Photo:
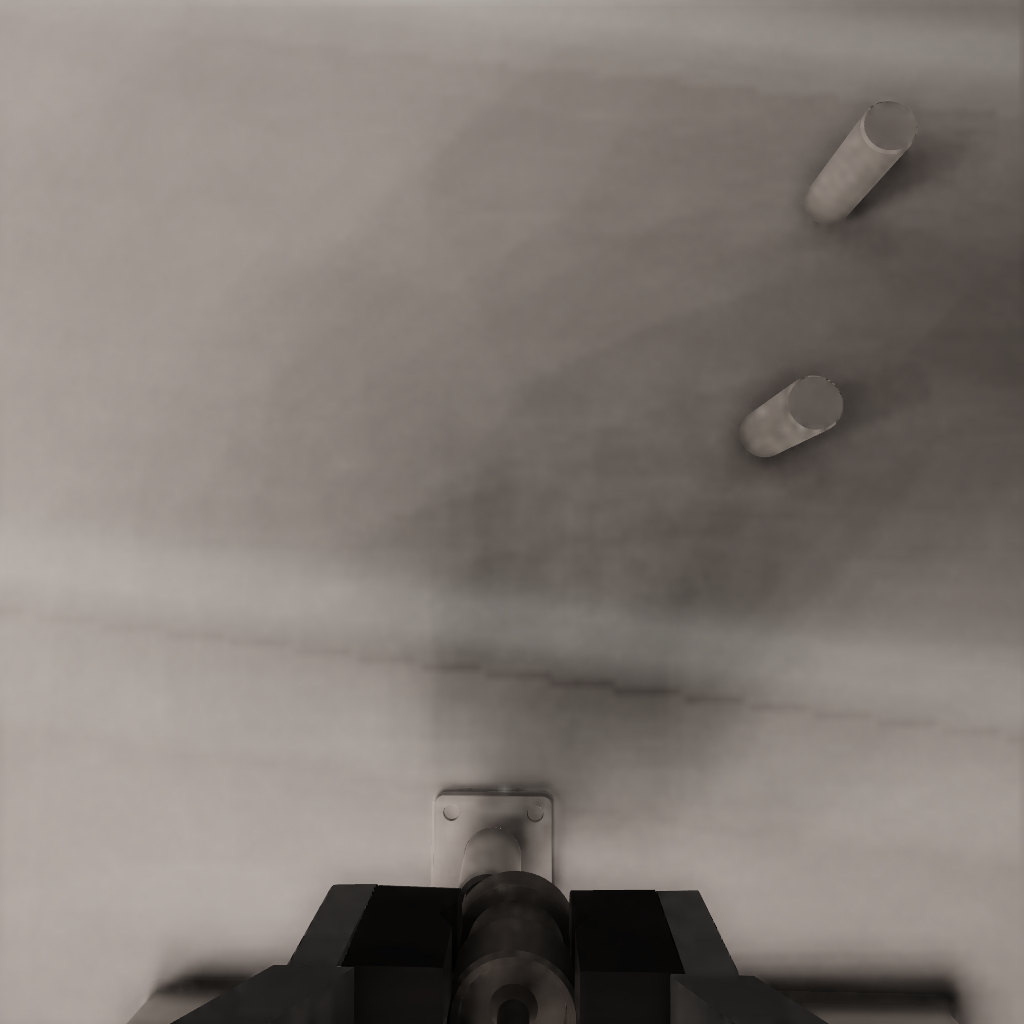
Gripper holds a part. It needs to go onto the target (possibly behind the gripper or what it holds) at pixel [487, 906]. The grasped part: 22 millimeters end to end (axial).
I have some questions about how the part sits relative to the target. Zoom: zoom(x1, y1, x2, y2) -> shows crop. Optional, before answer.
zoom(380, 754, 650, 1024)
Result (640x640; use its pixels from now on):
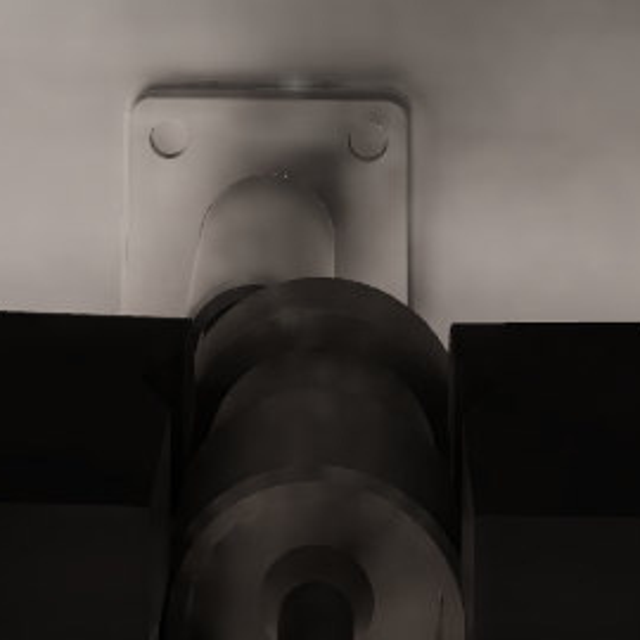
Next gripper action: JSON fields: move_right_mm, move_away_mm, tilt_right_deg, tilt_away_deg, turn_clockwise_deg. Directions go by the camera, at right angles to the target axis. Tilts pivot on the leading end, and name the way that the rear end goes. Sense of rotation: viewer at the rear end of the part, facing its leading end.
{"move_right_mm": -3.7, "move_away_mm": -1.8, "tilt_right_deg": 0, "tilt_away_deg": -5, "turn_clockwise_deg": 0}
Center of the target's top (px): [254, 360]
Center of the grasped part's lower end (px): [322, 413]
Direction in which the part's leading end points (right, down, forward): [0.03, 0.00, 1.00]
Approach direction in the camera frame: [0.02, 0.09, 1.00]
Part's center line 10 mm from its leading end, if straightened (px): [320, 526]
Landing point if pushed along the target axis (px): [322, 401]
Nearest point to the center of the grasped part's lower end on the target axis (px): [253, 373]
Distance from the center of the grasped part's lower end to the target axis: 4 mm
